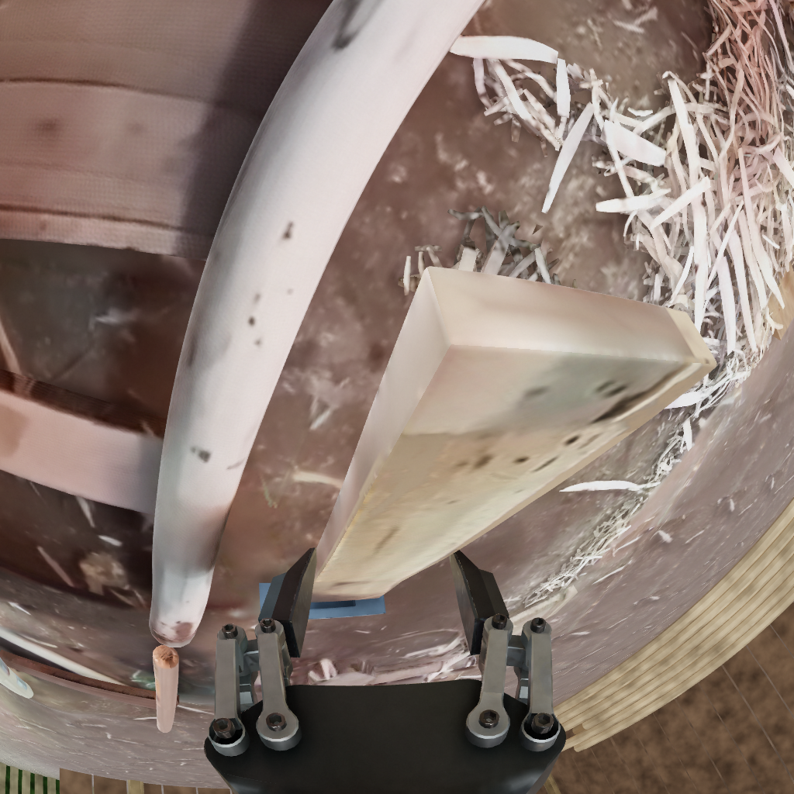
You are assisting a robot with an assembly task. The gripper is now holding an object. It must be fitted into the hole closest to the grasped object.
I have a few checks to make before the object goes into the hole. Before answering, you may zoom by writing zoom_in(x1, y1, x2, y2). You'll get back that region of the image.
zoom_in(210, 480, 410, 680)
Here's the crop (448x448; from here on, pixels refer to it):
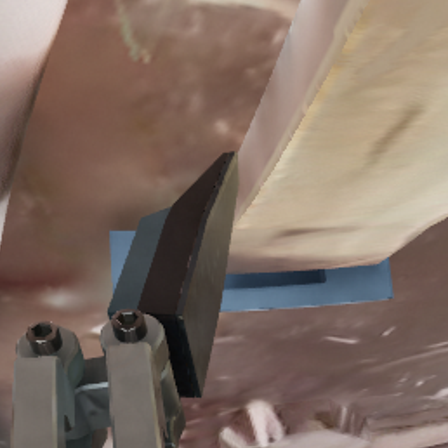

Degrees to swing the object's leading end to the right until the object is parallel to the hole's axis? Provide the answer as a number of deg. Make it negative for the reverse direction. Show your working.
Leading end at [296, 252]
50 mm back along its center line: [317, 234]
If it were straight, that would be at [315, 238]
The difference has a component of 1.7 px to the right
At about 3.23 px/mm, that's 1.7 / 3.23 = 0.5 mm
Its rear end leans asin(0.5 / 50) = 1° that way, so its leading end points to the left
Final answer: 1

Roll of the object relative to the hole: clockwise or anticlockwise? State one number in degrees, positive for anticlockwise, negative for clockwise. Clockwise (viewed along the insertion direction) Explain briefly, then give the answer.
Across its leading end, its midline runs from [294, 233] to [298, 271]
Matched to the hole, that would run from [294, 233] to [298, 271]
So it's rolled about 0°
Final answer: 0

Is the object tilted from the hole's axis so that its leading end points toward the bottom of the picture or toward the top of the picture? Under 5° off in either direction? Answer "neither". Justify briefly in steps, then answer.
Leading end at [296, 252]
50 mm back along its center line: [317, 234]
If it were straight, that would be at [315, 238]
The difference has a component of 4.2 px toward the top of the picture
At about 3.13 px/mm, that's 4.2 / 3.13 = 1.3 mm
Its rear end leans asin(1.3 / 50) = 1° that way, so its leading end points toward the bottom of the picture
Final answer: neither

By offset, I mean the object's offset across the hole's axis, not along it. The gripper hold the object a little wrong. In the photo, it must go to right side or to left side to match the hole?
Left side

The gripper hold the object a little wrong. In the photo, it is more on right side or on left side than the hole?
Right side

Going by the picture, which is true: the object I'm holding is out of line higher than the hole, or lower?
higher

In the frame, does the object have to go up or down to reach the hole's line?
It has to go down in the frame.

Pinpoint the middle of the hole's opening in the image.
[241, 267]

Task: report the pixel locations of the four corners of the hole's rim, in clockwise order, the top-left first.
[157, 248], [321, 240], [326, 283], [159, 291]

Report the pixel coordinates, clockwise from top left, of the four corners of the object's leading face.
[212, 236], [374, 227], [378, 264], [215, 275]

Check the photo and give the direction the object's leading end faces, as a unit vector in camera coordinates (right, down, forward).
[-0.25, 0.55, 0.80]

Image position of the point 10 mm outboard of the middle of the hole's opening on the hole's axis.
[243, 265]

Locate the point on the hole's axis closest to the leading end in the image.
[243, 264]

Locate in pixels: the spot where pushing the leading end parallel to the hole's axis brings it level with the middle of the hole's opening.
[292, 254]

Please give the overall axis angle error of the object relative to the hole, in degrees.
2

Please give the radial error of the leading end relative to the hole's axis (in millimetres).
19.4
